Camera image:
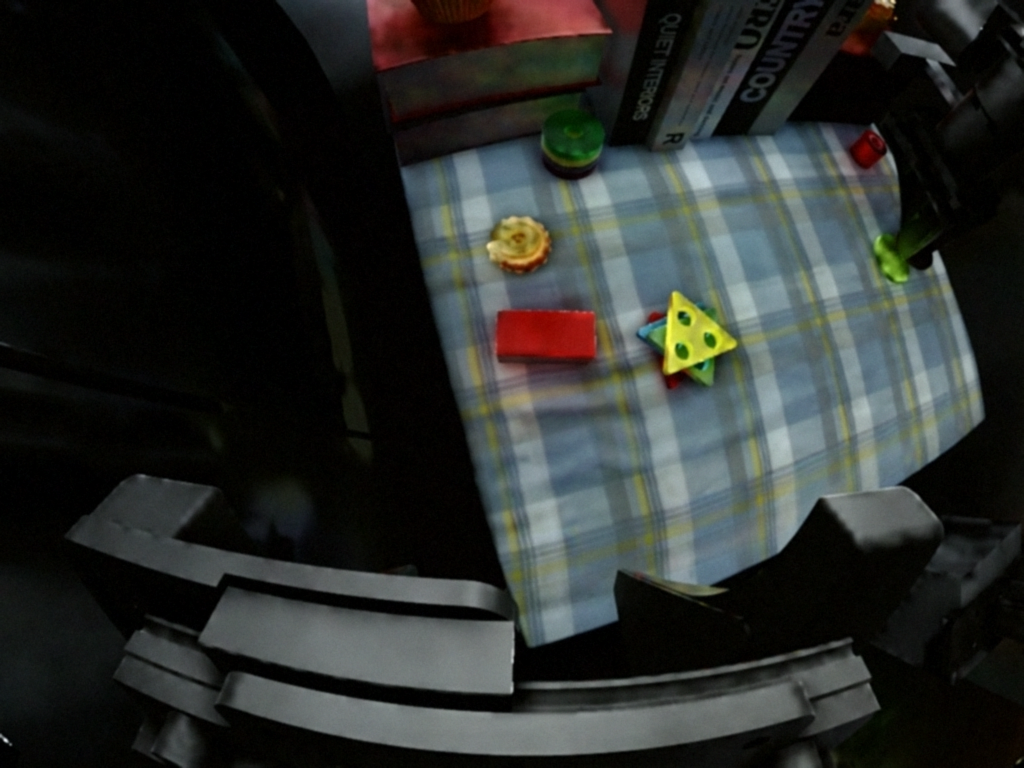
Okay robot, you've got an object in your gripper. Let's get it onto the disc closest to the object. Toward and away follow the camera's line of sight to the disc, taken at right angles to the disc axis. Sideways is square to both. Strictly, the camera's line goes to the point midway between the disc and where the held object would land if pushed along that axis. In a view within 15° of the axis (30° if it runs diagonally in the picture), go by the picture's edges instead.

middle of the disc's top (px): (894, 257)
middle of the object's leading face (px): (912, 250)
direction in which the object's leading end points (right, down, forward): [0.09, 0.35, 0.93]
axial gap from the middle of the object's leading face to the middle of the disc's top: 7 mm
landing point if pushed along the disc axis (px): (908, 253)

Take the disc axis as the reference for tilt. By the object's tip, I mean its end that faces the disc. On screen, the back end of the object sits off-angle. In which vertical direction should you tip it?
Down

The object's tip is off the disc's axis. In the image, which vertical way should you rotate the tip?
Up

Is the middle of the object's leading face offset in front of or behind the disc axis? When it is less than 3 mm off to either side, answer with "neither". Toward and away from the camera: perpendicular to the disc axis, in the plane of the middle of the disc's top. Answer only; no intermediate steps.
behind

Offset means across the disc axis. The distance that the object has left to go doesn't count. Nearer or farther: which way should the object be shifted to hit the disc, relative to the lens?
Nearer
